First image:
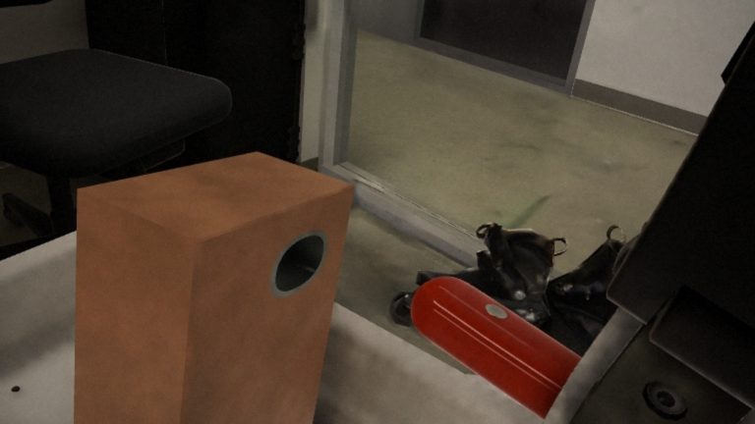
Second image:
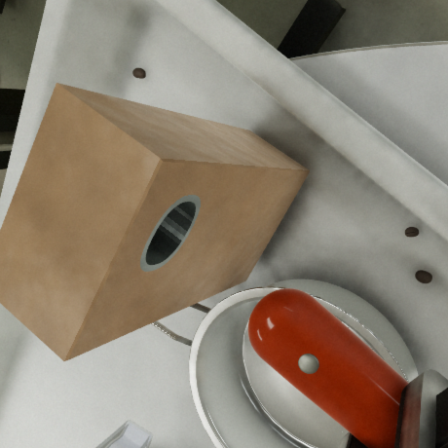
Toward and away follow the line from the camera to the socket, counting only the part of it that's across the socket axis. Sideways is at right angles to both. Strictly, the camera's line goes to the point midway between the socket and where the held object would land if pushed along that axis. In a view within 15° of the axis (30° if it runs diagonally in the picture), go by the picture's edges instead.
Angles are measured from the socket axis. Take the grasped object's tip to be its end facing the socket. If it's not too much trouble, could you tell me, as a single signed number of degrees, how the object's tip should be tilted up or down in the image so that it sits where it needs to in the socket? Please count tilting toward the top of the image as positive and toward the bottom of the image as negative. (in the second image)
-3°

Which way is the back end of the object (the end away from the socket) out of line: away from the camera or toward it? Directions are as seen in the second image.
Away from the camera

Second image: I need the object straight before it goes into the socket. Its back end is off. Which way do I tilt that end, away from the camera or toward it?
Toward the camera.

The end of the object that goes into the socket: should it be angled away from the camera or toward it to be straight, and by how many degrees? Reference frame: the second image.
Away from the camera, 11°

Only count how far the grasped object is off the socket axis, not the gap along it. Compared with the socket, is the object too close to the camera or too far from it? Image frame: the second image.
Too close

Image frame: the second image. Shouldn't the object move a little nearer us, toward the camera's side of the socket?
No
